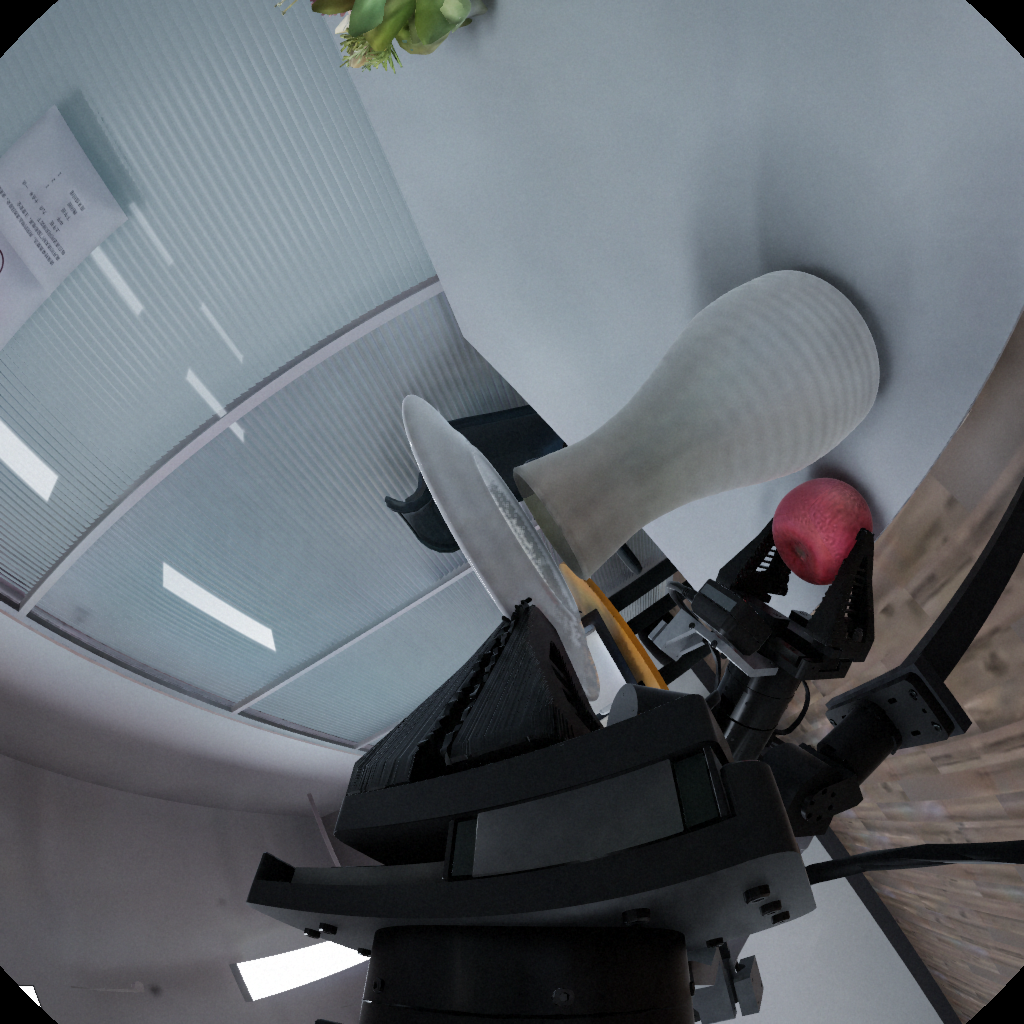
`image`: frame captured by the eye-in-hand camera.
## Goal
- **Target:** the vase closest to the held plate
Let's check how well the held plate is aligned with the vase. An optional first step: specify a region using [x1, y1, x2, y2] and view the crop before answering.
[360, 410, 680, 730]
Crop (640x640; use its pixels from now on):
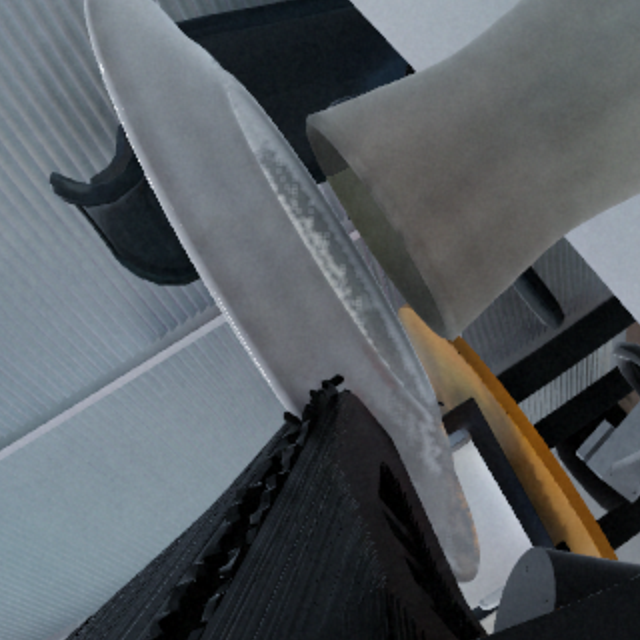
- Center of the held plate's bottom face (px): (334, 244)
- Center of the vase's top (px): (376, 231)
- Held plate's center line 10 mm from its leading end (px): (296, 267)
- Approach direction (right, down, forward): [0.84, -0.54, 0.08]
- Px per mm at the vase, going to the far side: 0.6
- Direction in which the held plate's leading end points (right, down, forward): [0.84, -0.53, -0.11]
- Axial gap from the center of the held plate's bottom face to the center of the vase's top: 9 mm
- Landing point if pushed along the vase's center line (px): (369, 221)
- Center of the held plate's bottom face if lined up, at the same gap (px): (341, 253)
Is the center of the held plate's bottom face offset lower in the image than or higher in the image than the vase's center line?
Higher
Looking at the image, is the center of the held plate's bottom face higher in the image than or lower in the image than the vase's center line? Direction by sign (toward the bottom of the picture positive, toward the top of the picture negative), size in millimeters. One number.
-3
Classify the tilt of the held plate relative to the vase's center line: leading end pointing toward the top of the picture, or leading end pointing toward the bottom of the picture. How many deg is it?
Down, 1°
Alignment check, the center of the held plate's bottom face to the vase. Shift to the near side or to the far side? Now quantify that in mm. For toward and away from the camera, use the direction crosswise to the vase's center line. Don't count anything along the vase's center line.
Unclear from this view: probably between 4 mm to the near side and 11 mm to the far side. A closer look or another angle would help.
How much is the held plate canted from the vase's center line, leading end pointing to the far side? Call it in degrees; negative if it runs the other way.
-10
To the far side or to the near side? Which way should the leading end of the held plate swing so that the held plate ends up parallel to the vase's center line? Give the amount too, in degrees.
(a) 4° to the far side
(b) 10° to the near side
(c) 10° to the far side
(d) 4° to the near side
c
